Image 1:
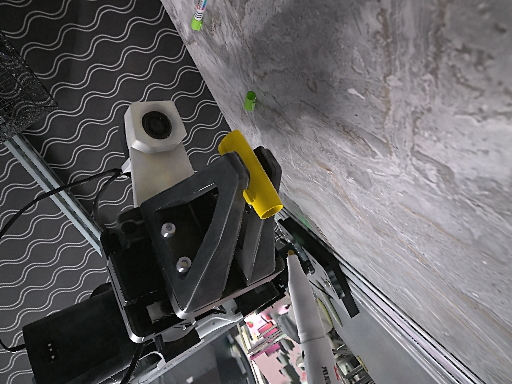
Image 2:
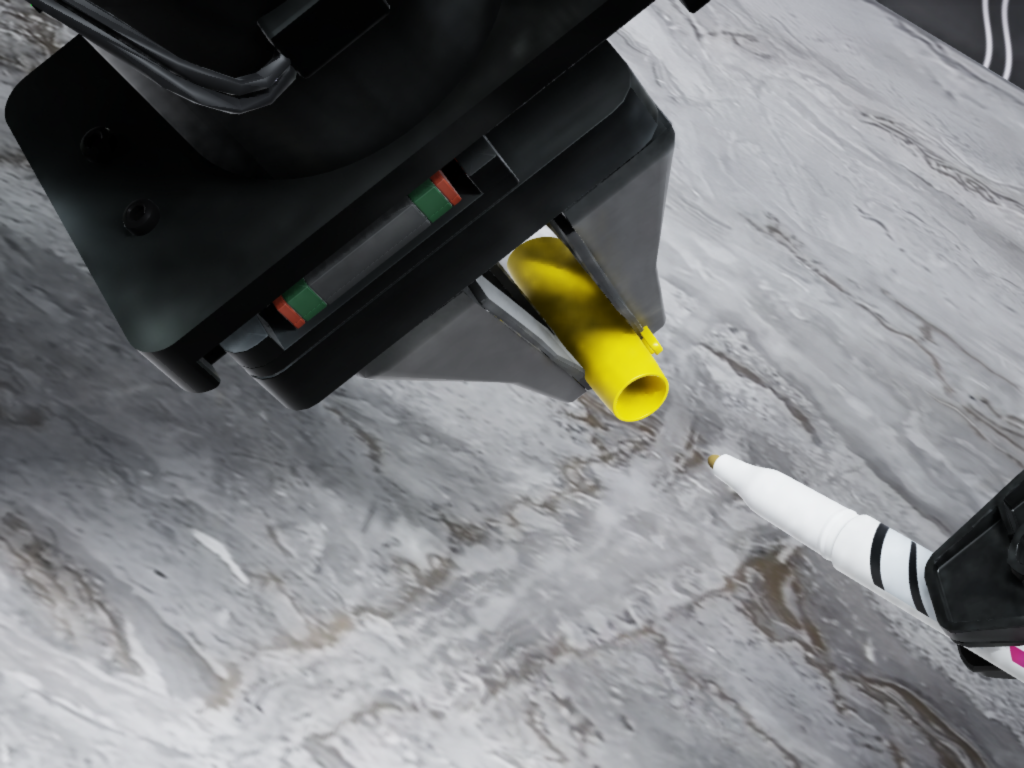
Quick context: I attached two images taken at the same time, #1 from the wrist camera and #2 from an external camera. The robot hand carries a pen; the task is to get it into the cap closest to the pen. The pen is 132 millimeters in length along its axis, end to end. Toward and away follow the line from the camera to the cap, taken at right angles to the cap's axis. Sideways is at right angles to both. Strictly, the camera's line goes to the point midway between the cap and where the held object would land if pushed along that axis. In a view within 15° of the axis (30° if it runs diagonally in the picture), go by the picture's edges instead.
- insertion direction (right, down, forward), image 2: [-0.43, -0.63, 0.65]
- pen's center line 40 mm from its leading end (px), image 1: (320,366)
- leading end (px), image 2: (709,457)
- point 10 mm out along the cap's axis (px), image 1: (284,232)
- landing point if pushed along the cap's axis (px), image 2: (659,391)
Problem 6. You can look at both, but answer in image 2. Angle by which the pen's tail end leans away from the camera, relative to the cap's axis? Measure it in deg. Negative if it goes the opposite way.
-1
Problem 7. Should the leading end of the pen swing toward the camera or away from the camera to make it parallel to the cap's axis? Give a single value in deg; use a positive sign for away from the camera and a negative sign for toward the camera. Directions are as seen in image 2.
-1
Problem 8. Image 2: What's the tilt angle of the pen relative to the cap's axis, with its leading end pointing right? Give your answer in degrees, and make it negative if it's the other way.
-18
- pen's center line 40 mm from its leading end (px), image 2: (888,563)
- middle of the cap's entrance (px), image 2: (641,397)
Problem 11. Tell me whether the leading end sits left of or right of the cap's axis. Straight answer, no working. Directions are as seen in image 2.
right
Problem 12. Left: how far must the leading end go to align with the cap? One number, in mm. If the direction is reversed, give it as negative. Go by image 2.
3.2
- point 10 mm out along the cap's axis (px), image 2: (668,435)
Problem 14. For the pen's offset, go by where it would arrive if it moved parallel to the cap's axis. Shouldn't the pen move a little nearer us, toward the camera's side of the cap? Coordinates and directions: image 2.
Yes
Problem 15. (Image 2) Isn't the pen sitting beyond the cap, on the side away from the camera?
Yes
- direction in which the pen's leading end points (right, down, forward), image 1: [-0.19, -0.84, 0.50]
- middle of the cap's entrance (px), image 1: (272,211)
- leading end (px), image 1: (290,249)
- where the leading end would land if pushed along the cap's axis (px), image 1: (268,211)
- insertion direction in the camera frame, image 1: [-0.46, -0.82, 0.34]
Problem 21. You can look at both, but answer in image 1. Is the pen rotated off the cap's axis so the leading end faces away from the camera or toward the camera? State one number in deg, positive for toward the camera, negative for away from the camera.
-11
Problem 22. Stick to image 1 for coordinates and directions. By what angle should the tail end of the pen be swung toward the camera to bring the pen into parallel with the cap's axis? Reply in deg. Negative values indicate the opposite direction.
-11
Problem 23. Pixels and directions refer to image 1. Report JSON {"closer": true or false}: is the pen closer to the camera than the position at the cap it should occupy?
{"closer": true}
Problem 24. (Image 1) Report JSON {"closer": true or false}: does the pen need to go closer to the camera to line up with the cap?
{"closer": false}
